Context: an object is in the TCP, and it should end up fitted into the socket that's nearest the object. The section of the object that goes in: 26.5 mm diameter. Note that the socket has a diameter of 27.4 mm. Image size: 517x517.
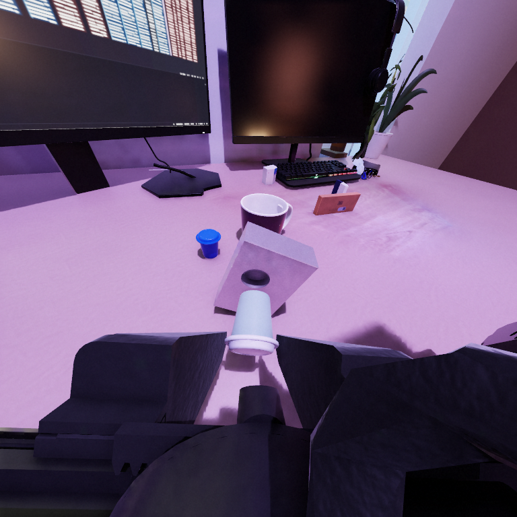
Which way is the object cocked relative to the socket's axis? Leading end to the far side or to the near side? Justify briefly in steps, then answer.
Leading end at (255, 296)
30 mm back along its center line: (252, 334)
If it were straight, that would be at (252, 331)
The difference has a component of 3.2 px to the far side
At about 0.61 px/mm, that's 3.2 / 0.61 = 5.2 mm
Its rear end leans asin(5.2 / 30) = 10° that way, so its leading end points to the near side
Final answer: Near side
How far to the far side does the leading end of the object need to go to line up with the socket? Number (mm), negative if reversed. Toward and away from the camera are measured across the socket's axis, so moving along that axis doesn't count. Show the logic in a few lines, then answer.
Leading end at (255, 296), socket at (255, 279)
Gap along the axis ≈ 22.2 mm
Pushed straight in, it lands at (256, 276)
Its miss has a component of 3.1 px to the near side
Scale that way ≈ 0.7 px/mm
Offset = 3.1 / 0.7 = 4.4 mm
Final answer: +4.4
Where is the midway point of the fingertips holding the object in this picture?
(251, 337)
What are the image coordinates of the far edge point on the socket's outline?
(254, 288)
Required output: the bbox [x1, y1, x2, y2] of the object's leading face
[240, 289, 269, 302]
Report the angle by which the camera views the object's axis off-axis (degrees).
65°
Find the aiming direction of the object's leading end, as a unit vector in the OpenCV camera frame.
[0.05, -0.79, 0.61]
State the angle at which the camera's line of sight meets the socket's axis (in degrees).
50°
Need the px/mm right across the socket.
1.1
